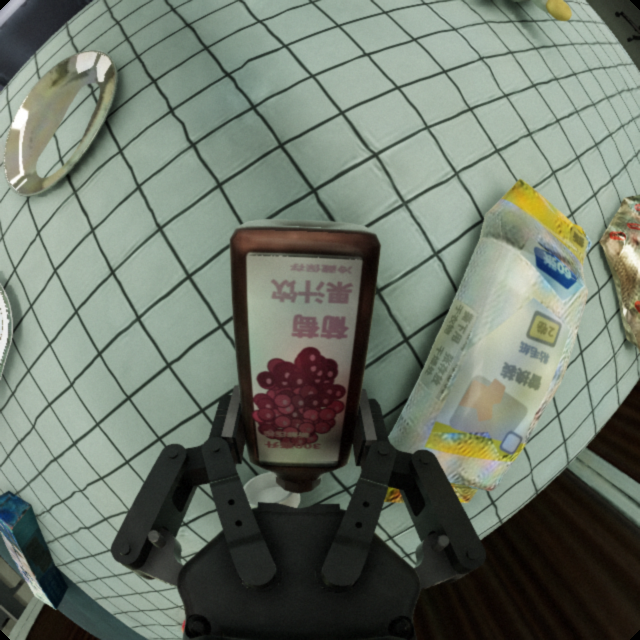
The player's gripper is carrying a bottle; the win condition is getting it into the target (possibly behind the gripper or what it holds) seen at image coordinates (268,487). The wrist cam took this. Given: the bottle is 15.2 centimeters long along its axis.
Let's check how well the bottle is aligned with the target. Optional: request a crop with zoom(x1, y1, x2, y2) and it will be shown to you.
zoom(200, 330, 410, 540)
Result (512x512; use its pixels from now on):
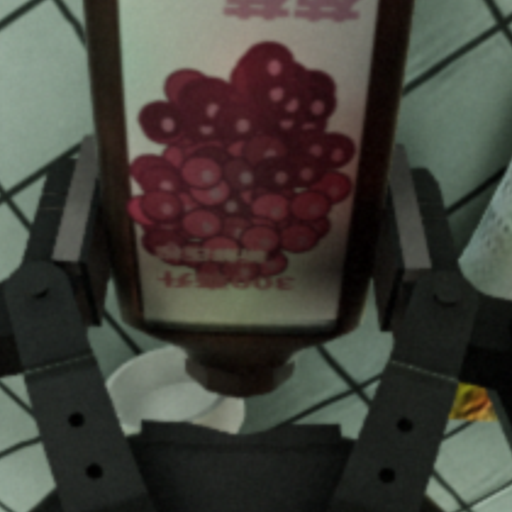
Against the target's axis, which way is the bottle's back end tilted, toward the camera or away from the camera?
Toward
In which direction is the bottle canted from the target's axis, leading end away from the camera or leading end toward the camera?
Away
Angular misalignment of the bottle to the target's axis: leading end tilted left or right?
Left
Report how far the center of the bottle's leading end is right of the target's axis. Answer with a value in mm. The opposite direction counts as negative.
21.6
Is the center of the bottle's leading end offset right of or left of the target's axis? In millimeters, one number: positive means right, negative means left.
21.6
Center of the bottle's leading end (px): [239, 351]
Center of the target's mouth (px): [166, 384]
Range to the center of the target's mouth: 21.3 cm
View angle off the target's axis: 53 deg
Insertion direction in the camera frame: [0.18, 0.97, 0.15]
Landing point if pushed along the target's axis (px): [244, 368]
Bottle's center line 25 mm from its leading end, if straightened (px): [219, 274]
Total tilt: 20 deg
